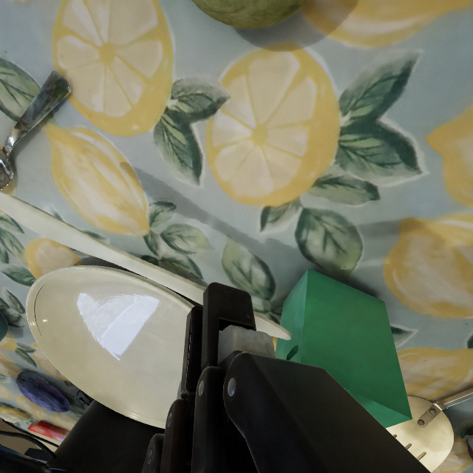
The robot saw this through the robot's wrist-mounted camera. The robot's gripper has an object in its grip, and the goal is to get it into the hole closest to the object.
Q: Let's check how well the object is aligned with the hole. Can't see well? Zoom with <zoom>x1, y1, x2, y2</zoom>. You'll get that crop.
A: <zoom>210, 280, 310, 380</zoom>
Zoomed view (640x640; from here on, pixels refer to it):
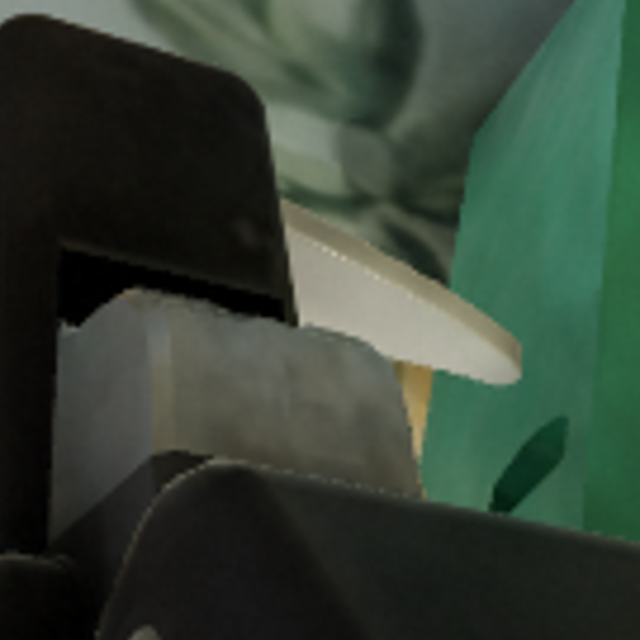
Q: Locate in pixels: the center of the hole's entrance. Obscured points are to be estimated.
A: [527, 467]
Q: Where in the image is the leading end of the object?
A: [515, 366]
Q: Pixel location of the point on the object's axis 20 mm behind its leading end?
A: [298, 263]
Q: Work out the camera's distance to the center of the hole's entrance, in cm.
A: 14.7 cm
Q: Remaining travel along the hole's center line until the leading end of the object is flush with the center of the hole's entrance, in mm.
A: 5.3 mm
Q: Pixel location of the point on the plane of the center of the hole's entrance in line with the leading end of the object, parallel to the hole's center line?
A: [577, 394]
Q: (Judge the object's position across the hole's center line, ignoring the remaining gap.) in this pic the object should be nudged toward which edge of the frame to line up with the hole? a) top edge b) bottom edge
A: b
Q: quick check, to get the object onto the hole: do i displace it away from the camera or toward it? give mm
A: away from the camera, 5.8 mm
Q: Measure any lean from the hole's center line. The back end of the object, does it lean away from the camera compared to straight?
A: No
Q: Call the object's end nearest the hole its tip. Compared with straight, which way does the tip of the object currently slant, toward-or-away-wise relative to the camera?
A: Away from the camera
